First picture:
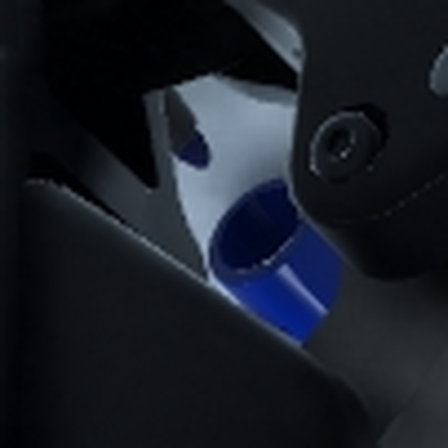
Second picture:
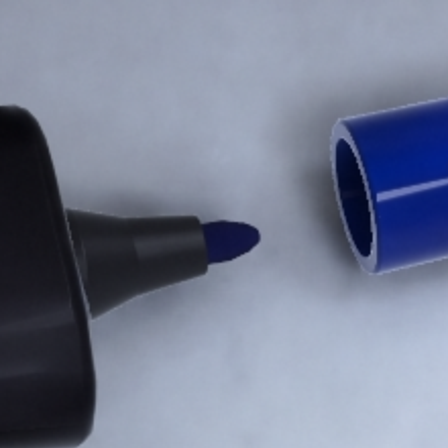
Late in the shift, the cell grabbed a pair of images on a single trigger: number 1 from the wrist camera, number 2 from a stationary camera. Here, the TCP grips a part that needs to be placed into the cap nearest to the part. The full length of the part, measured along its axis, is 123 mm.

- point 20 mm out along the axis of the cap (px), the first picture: [171, 129]
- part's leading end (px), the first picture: [207, 165]
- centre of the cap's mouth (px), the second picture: [353, 198]
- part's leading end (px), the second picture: [260, 234]
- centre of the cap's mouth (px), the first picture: [259, 228]
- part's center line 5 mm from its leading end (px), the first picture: [185, 142]
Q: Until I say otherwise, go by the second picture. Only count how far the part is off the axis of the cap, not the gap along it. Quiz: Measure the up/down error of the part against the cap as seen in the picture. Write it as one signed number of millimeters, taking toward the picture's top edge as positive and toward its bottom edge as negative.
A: -2 mm
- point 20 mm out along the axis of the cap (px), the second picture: [180, 236]
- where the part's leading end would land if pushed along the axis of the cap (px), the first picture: [254, 218]
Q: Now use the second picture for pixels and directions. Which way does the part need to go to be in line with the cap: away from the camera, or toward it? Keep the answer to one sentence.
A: It needs to go toward the camera.
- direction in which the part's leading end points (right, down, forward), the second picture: [0.95, -0.18, 0.24]
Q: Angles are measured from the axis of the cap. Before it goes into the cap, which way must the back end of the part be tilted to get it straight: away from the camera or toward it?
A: The back end must be tilted 4° away from the camera.
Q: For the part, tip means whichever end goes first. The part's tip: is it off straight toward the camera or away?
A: Away, by 4°.
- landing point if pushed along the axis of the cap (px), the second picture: [354, 214]
